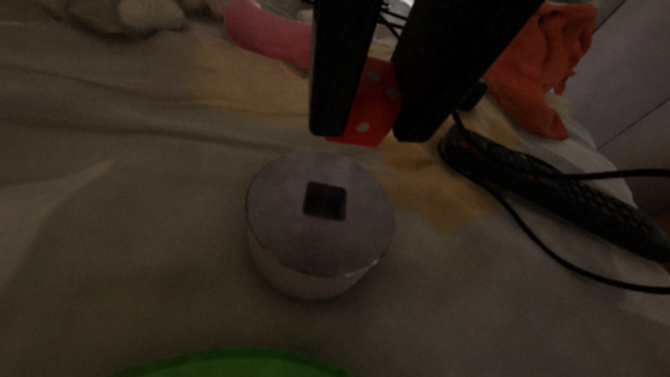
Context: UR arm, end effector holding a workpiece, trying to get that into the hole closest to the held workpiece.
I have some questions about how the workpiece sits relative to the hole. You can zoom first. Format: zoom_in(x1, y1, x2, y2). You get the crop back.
zoom_in(210, 10, 440, 240)
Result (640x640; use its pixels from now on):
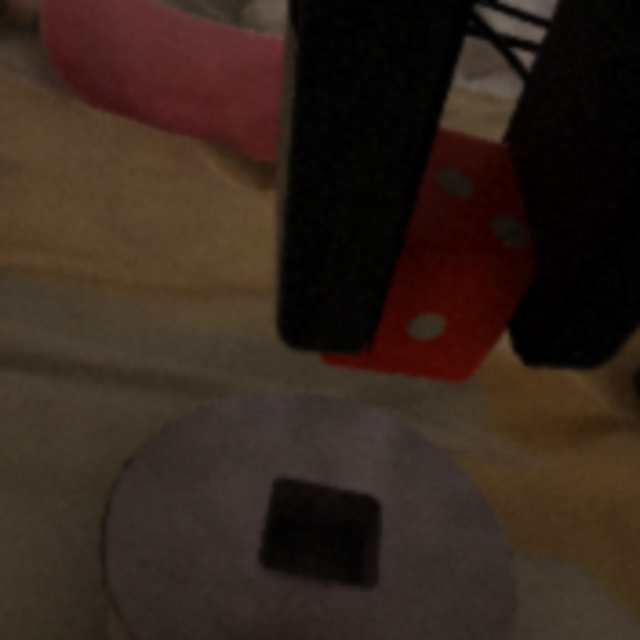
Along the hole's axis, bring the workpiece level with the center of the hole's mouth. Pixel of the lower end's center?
[320, 517]
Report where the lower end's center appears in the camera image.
[388, 317]
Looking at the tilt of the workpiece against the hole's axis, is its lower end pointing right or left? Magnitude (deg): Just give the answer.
Left, 6°
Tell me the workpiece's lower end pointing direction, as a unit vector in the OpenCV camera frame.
[-0.28, 0.42, 0.86]
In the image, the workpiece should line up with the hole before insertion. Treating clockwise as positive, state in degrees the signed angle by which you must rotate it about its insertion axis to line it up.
+10°
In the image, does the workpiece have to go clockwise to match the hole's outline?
Yes.
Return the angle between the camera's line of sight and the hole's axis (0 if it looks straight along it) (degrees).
38°
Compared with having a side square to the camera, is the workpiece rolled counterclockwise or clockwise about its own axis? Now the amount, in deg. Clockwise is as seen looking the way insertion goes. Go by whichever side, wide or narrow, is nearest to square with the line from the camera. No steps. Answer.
Counterclockwise, 25°
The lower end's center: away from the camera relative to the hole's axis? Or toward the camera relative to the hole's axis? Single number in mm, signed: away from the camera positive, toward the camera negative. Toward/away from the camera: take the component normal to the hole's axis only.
1.8
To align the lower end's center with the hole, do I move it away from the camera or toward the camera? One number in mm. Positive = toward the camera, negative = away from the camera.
1.8
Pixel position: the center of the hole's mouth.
[324, 530]
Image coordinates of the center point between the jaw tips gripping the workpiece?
[429, 273]
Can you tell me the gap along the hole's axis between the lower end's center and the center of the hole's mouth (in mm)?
33.4 mm
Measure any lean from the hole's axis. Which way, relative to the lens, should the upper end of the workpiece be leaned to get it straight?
Away from the lens
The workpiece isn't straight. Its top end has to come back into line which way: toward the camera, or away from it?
away
